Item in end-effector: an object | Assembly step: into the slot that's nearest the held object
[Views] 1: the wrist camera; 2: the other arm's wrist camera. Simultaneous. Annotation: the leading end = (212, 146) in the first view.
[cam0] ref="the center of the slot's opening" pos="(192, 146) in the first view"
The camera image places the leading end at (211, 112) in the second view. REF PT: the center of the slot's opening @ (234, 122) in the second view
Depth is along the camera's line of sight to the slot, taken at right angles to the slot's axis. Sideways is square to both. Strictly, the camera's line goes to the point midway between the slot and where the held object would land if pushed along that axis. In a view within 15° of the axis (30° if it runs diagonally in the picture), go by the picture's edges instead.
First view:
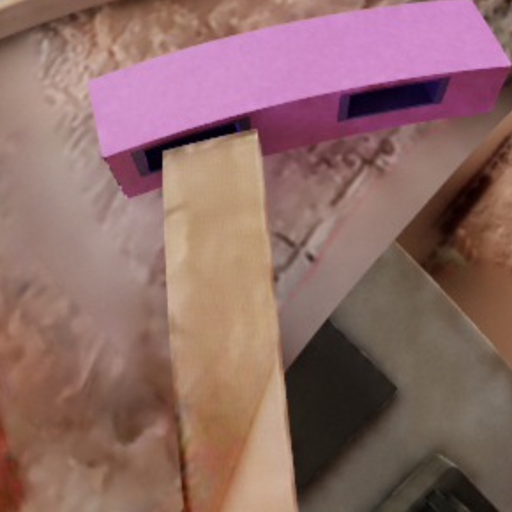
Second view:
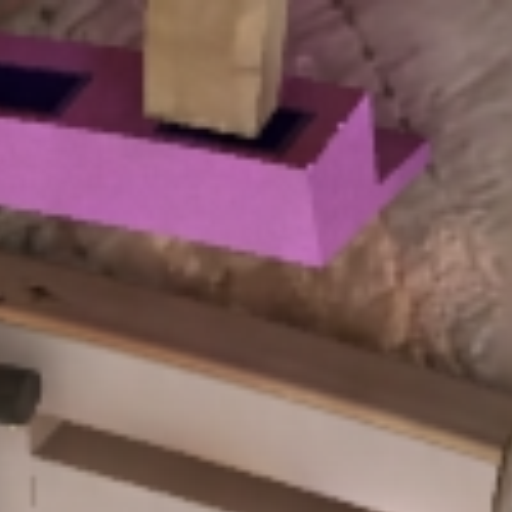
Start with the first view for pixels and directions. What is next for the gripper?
Swing the object's back end 11° right, pivoting on its leading end. Turn it 6° clockwise, as seen from its back end. Shift the object 6.5 mm left and 0.9 mm away from the camera. Then push it straight in.
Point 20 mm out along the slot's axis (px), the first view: (205, 190)
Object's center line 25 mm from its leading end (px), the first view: (216, 205)
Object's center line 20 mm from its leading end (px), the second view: (213, 61)
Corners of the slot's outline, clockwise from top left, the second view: (195, 94), (303, 114), (275, 151), (166, 131)
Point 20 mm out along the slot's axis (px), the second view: (225, 68)
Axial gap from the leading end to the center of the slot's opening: 3.2 mm
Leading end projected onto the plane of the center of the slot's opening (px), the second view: (212, 120)
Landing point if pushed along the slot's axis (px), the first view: (210, 140)
